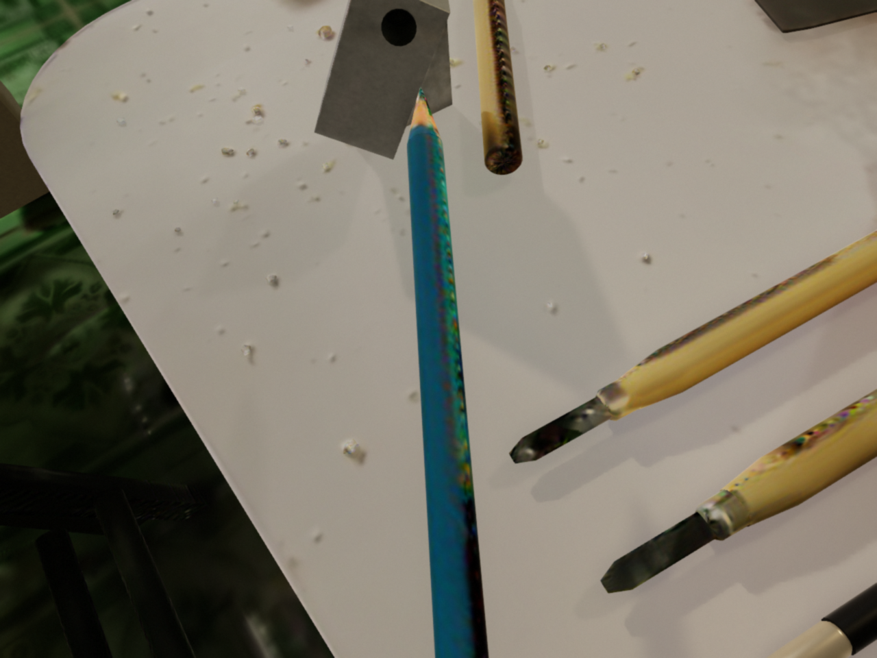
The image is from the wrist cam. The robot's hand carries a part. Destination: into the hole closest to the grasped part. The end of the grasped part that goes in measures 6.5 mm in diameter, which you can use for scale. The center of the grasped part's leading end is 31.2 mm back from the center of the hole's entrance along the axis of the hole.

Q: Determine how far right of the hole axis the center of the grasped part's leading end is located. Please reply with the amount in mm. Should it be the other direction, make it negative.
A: 5.1
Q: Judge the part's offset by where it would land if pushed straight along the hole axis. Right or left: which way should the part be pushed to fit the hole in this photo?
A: It should be pushed to the left.
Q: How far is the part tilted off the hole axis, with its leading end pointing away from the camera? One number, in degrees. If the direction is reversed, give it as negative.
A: -19
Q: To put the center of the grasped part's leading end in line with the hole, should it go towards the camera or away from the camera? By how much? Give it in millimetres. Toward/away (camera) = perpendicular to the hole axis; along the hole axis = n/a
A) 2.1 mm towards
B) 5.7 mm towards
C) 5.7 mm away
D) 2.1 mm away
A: A
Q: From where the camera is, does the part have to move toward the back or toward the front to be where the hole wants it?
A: front
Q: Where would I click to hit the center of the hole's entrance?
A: (398, 27)
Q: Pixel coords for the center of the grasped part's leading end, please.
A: (420, 86)
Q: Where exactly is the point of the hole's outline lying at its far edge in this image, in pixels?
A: (399, 46)
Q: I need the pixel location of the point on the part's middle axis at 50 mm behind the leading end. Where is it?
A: (434, 281)
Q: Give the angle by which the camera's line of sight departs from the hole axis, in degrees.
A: 18°
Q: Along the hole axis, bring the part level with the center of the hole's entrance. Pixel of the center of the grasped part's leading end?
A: (418, 36)
